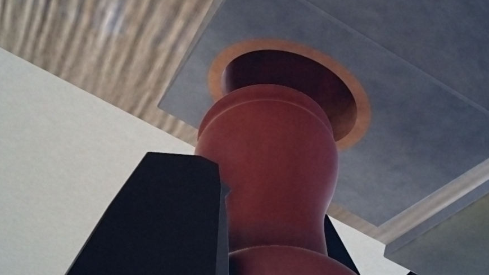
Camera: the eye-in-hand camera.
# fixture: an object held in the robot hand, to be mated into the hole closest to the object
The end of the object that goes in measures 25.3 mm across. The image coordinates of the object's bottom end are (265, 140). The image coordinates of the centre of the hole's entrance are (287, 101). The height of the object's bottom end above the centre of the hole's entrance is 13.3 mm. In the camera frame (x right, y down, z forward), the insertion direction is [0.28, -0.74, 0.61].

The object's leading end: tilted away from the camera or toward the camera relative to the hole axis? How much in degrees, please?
Away, 23°

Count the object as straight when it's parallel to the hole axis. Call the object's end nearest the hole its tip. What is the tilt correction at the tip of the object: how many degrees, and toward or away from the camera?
23° toward the camera

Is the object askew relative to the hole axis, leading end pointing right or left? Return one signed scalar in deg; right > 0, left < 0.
-13

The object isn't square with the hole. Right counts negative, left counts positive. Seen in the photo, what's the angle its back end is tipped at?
-13°

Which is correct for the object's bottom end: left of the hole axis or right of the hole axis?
Left

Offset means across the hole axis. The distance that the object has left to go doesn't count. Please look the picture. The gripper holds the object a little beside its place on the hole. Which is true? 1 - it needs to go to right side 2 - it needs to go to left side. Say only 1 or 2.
1

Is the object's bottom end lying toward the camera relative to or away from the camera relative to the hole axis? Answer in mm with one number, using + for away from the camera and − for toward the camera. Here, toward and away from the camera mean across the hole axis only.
-3.4

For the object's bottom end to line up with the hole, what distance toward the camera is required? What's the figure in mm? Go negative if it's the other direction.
-3.4

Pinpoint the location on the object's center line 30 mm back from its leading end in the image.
(269, 256)

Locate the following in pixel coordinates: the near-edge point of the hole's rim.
(305, 56)

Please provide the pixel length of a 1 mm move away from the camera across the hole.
3.1

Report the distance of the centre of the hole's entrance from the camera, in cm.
13.5 cm

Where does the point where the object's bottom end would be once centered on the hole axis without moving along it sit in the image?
(268, 153)

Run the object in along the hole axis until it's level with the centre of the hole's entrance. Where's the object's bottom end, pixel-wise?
(285, 88)
